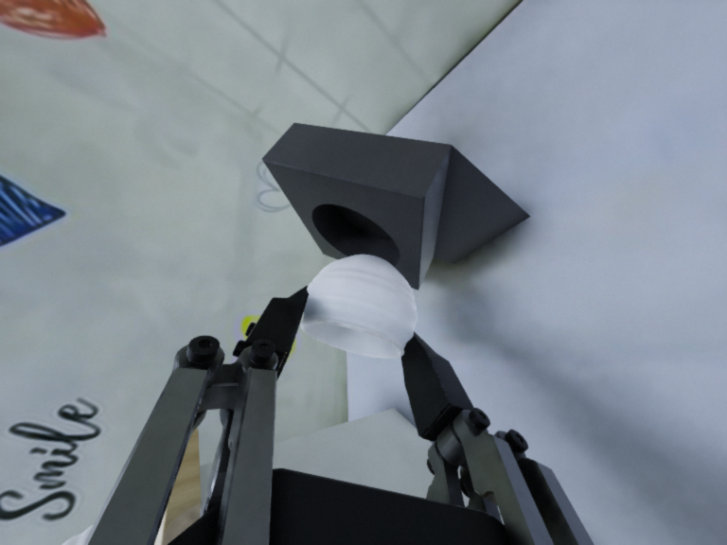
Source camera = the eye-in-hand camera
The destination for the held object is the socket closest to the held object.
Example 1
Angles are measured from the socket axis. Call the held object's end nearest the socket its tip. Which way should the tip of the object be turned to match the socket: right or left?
Right
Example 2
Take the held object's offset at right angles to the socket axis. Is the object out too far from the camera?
No
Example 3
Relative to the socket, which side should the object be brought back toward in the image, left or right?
Left
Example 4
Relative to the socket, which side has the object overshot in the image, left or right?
Right
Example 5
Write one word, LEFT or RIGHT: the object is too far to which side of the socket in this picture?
RIGHT
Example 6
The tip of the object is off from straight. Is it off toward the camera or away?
away
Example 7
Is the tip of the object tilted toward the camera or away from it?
away
